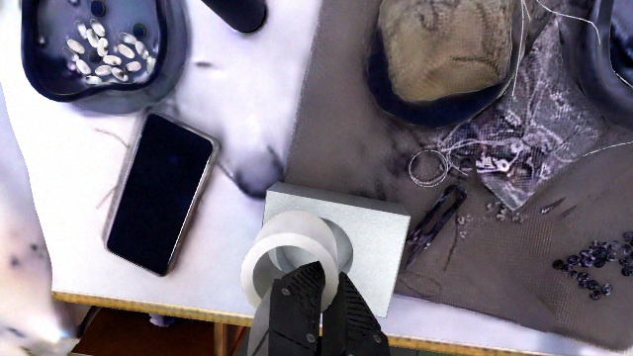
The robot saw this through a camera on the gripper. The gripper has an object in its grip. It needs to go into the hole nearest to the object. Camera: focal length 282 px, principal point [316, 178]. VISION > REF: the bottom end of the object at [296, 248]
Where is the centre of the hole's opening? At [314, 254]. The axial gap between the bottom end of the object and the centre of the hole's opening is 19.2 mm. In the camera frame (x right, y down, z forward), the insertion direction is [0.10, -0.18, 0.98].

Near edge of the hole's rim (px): [325, 218]
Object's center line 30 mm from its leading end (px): [291, 267]
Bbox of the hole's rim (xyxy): [276, 216, 353, 289]
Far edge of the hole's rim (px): [303, 287]
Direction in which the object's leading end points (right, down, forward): [0.04, -0.20, 0.98]
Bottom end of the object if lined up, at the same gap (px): [311, 264]
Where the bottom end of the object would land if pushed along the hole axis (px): [300, 239]
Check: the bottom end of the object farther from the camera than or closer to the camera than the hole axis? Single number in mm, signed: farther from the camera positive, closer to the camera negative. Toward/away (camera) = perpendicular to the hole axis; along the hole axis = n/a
-9.1
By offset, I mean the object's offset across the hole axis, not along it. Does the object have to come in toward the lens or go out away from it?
out
